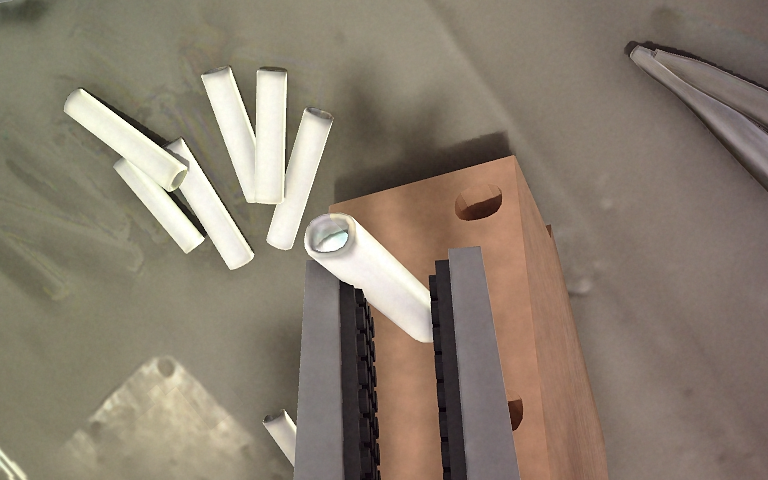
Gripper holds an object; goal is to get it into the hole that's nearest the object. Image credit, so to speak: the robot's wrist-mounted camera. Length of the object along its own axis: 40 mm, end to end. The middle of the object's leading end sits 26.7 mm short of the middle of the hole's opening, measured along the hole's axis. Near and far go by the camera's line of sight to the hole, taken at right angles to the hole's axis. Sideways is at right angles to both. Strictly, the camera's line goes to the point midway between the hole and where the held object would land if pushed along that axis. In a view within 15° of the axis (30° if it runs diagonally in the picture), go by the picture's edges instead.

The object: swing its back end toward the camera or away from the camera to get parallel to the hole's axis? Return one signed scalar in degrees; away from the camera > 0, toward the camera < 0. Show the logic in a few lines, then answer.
If it were straight, the object would be seen about 38° from end-on
It's seen about 26° from end-on
Its back end leans 38 - 26 = 12° toward the camera, so its leading end points away from the camera
Answer: 12
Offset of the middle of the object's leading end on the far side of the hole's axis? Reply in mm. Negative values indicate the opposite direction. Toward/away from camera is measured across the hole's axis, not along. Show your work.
Leading end at (432, 324), hole at (494, 412)
Gap along the axis ≈ 26.7 mm
Pushed straight in, it lands at (481, 398)
Its miss has a component of 18.5 px away from the camera
Scale that way ≈ 4.68 px/mm
Offset = 18.5 / 4.68 = 4.0 mm
Answer: 4.0
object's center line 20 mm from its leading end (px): (387, 285)
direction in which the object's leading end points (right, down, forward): [0.37, 0.37, 0.85]
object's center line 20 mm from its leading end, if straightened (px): (386, 256)
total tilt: 15 degrees
